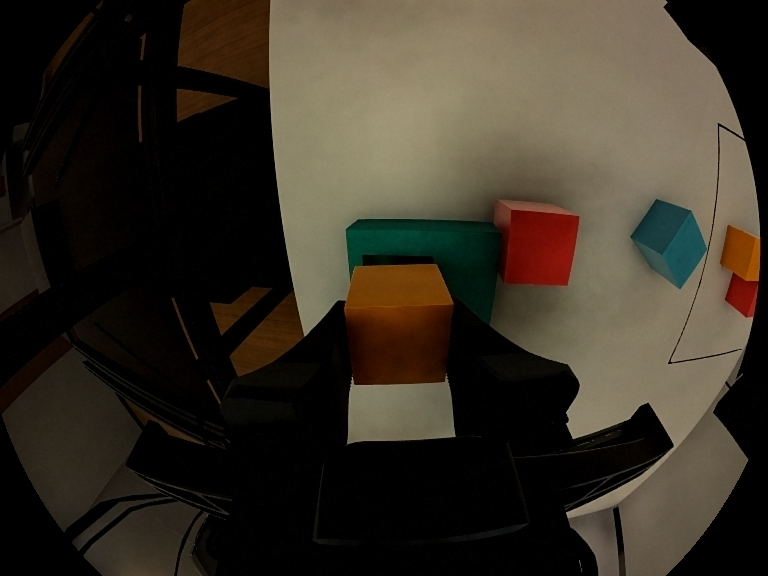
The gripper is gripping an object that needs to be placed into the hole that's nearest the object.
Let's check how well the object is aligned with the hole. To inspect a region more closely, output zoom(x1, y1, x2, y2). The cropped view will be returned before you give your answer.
zoom(290, 190, 490, 390)
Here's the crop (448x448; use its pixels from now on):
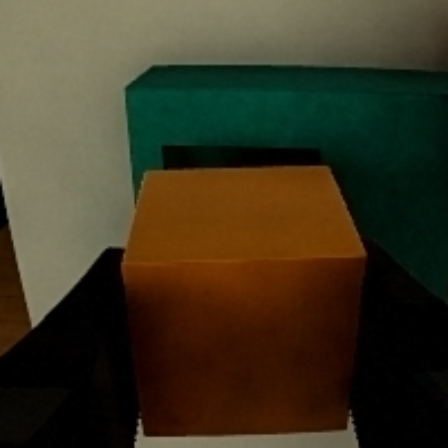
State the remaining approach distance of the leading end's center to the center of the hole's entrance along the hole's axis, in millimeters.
23 mm
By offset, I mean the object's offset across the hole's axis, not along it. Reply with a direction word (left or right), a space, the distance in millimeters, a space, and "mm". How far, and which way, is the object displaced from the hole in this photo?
right 1 mm
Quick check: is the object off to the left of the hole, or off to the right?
It's off to the right.
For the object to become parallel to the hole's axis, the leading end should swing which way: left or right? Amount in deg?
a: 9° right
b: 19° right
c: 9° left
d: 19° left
a
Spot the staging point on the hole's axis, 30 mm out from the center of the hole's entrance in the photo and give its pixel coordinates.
(224, 277)
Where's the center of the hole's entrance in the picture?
(241, 219)
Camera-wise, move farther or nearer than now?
Farther
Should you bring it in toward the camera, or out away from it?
Out away from it
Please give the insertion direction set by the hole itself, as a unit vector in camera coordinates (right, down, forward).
[0.17, -0.43, 0.89]
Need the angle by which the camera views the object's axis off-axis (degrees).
29°
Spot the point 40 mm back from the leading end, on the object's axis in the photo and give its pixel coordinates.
(245, 358)
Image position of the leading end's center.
(239, 247)
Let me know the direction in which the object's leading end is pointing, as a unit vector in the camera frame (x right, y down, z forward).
[0.01, -0.45, 0.90]
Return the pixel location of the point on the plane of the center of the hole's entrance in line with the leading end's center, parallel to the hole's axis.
(250, 206)
